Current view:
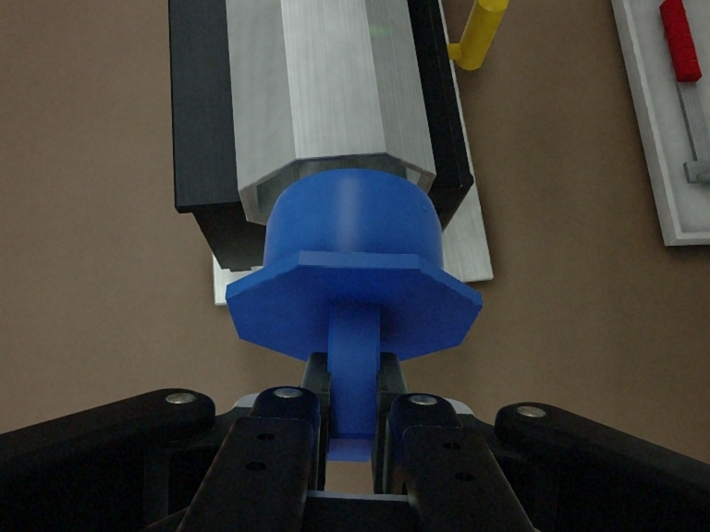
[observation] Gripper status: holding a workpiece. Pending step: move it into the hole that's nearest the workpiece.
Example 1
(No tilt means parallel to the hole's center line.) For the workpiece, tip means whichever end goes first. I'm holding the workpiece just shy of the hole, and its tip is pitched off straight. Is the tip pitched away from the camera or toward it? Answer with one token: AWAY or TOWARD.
AWAY
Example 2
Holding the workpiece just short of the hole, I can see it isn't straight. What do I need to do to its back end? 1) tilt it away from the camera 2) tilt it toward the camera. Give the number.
1
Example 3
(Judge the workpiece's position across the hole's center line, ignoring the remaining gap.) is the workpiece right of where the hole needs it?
yes
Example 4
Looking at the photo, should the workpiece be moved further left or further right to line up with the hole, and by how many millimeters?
Further left, 4.4 mm
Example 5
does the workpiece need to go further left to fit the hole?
yes
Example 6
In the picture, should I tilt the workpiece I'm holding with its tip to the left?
Yes
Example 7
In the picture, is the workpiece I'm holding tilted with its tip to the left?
No
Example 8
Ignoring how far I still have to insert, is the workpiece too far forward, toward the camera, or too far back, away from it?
It's too far forward.
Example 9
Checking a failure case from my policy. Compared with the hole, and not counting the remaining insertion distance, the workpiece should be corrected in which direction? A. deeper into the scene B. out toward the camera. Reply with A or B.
A
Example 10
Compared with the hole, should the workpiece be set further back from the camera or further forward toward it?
Further back
